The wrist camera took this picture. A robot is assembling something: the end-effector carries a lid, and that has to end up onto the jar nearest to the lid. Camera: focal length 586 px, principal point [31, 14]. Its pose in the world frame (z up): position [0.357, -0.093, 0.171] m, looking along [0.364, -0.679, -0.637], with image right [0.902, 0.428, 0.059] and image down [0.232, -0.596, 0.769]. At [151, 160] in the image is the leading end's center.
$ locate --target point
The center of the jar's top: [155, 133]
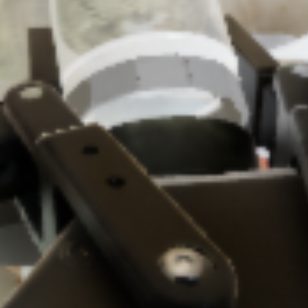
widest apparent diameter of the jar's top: 181 px
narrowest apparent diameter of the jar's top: 83 px
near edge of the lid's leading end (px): [141, 118]
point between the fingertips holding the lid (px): [126, 49]
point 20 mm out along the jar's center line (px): [173, 214]
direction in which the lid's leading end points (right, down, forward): [-0.07, -0.80, 0.59]
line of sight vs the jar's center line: 63°
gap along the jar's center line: 3.1 mm
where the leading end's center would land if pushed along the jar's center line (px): [149, 149]
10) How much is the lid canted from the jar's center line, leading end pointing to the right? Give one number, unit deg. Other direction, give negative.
0
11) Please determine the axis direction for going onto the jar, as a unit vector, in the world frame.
[0.00, 0.00, -1.00]
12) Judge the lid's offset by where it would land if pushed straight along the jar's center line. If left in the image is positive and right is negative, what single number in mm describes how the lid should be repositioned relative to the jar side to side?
-2.4 mm
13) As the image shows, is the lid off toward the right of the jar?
No
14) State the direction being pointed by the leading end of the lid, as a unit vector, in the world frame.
[-0.03, 0.05, -1.00]
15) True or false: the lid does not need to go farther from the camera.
True
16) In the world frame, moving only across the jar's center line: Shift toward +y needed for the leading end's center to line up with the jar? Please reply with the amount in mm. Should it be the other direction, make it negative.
+7.5
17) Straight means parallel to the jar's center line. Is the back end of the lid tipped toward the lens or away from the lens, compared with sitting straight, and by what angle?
Away from the lens, 3°
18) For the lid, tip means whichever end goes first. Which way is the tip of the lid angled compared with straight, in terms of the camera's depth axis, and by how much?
Toward the camera, 3°
